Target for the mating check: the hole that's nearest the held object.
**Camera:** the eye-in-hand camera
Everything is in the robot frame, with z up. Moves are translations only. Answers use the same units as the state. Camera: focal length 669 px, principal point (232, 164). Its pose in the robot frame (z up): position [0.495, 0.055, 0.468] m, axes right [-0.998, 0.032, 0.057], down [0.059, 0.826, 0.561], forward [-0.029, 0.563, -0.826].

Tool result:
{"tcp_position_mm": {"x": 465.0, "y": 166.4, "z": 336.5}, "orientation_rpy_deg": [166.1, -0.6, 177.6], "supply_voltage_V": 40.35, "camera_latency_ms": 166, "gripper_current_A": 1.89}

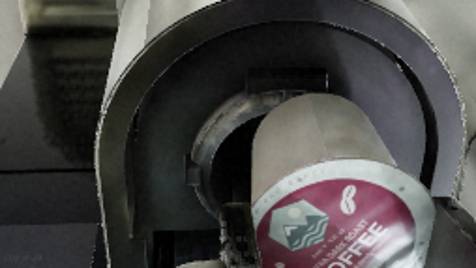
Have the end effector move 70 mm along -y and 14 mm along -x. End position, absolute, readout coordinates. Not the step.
{"x": 451.0, "y": 96.4, "z": 336.5}
